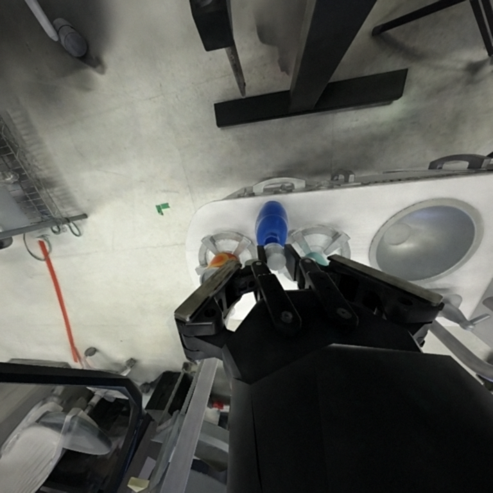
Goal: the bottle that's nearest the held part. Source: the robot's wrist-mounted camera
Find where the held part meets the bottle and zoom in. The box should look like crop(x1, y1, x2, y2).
crop(220, 200, 320, 300)
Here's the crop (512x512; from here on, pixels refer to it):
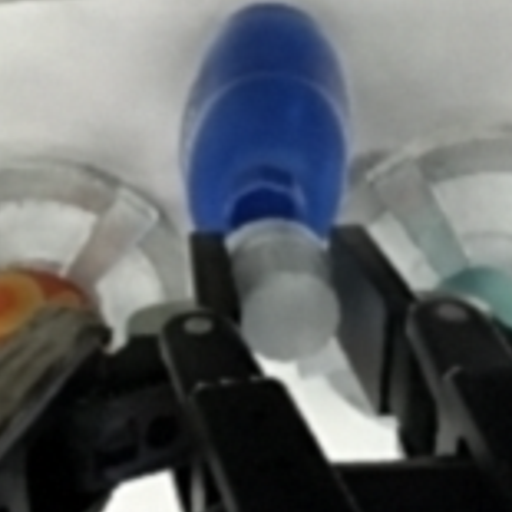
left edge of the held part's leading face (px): (211, 276)
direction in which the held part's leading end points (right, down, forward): [-0.01, -0.32, 0.95]
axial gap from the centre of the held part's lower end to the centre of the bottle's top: 25.3 mm
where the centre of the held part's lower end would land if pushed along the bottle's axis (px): (269, 225)

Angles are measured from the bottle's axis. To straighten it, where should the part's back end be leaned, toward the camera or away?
It should be leaned away from the camera.

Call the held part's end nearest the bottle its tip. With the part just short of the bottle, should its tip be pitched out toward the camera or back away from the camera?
Out toward the camera

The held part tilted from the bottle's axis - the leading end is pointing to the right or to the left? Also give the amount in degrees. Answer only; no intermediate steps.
left, 9°
